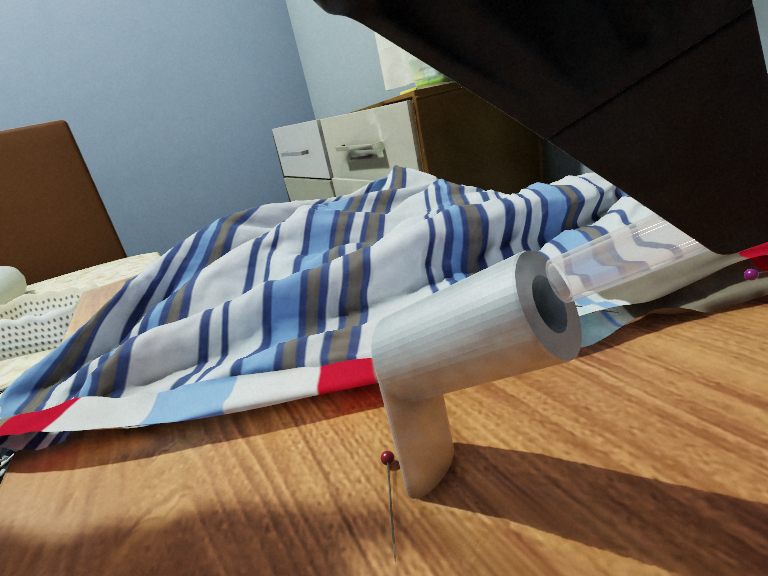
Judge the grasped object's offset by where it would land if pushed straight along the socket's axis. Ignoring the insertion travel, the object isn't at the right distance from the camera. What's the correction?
Bring it closer to the camera.
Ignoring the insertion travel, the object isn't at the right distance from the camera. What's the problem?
It's too far from the camera.
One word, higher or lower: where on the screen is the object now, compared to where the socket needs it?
higher
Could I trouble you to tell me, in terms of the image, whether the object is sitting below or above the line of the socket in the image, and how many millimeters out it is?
Above, 4 mm
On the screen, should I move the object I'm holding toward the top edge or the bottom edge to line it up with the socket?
bottom
